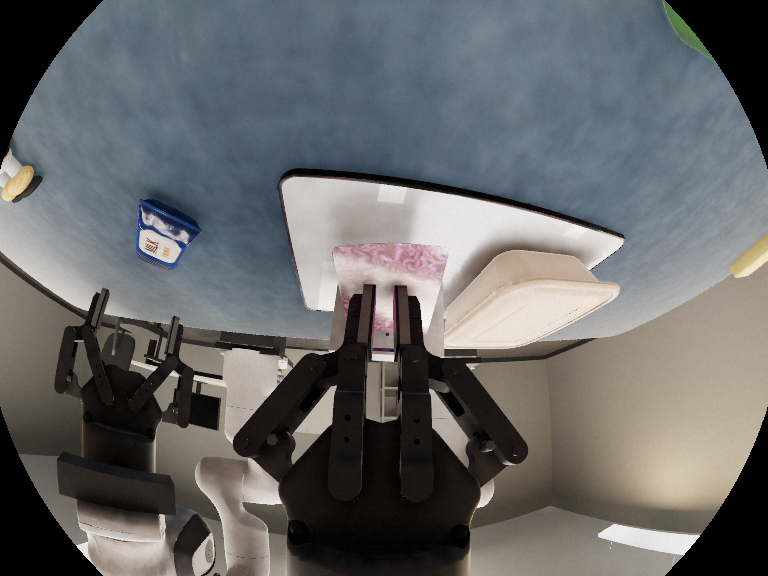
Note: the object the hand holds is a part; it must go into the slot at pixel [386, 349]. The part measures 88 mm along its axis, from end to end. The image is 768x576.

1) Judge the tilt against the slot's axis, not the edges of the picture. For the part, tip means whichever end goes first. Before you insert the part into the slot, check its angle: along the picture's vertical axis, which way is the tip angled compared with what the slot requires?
Down
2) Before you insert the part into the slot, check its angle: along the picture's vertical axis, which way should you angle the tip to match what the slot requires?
Up
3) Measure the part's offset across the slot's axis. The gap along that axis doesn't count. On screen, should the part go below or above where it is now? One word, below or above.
below
